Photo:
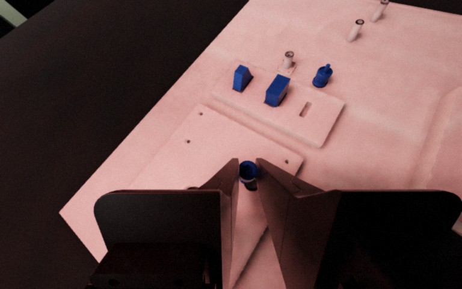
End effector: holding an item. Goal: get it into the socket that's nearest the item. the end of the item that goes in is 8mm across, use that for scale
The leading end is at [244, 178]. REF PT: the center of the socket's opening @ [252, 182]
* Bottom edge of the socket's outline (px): [252, 188]
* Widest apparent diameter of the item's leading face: 11 px
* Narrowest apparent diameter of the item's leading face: 10 px
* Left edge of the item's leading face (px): [239, 178]
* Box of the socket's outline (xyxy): [246, 177, 257, 188]
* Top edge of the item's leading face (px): [244, 173]
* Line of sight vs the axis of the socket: 9°
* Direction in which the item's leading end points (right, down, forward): [0.00, 0.38, 0.92]
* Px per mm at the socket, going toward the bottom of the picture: 1.3
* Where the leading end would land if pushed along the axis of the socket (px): [244, 179]
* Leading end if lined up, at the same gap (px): [252, 182]
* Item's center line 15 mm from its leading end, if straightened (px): [243, 174]
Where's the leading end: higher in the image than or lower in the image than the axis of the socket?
Higher
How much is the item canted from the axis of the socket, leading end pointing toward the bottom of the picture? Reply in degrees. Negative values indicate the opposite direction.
1
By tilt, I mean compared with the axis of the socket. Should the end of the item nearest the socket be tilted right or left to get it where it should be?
right
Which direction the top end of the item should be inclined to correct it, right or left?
It should be inclined to the left.
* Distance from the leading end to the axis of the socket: 6.5 mm
